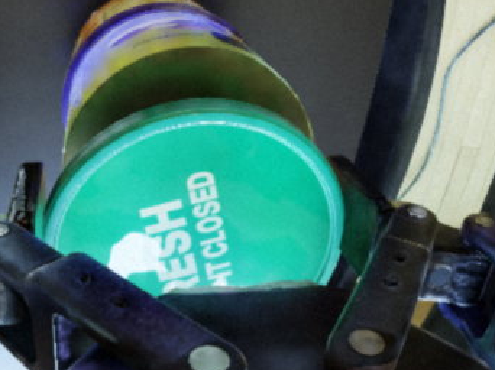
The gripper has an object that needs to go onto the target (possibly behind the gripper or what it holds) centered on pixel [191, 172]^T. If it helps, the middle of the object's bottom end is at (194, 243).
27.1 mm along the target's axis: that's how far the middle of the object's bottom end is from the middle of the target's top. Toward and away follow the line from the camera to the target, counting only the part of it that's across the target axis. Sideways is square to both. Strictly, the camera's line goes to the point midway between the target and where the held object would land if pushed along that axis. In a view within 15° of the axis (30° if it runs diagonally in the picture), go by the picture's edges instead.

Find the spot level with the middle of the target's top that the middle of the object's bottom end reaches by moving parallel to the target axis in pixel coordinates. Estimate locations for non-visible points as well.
(181, 197)

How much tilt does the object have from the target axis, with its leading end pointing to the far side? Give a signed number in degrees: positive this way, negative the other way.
0

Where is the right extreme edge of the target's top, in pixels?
(311, 132)

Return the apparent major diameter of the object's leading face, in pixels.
302 px

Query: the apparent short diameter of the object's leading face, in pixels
247 px

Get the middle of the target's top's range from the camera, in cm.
17.7 cm

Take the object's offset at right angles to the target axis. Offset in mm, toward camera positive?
-8 mm
